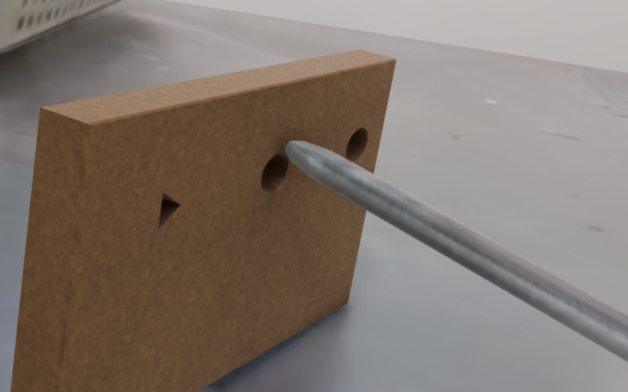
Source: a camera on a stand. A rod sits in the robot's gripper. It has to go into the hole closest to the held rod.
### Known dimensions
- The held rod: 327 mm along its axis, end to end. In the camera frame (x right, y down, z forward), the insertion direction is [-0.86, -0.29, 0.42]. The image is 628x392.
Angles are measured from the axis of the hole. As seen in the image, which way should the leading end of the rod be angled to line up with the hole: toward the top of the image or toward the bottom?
bottom
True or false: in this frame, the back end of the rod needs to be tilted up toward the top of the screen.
True
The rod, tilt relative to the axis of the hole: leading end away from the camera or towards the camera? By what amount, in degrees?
away, 1°
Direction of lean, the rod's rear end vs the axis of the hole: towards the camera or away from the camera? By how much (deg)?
towards, 1°
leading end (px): [289, 146]
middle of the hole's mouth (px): [274, 172]
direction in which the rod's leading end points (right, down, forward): [-0.79, -0.46, 0.42]
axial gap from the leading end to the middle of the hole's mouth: 0.0021 m
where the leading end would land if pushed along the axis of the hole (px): [284, 144]
